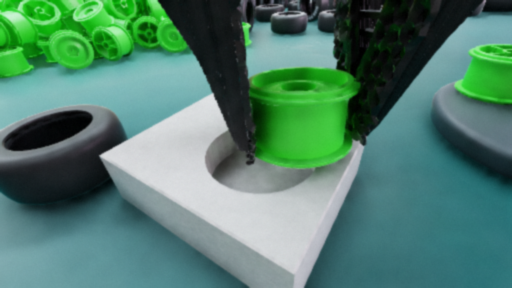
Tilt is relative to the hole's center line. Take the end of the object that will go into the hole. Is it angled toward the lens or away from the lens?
Toward the lens

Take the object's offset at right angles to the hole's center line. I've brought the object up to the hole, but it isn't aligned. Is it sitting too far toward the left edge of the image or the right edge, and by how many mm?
The right edge, 12.2 mm

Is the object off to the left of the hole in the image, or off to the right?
It's off to the right.

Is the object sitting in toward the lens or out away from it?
out

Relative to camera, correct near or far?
Near

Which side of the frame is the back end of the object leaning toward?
Left
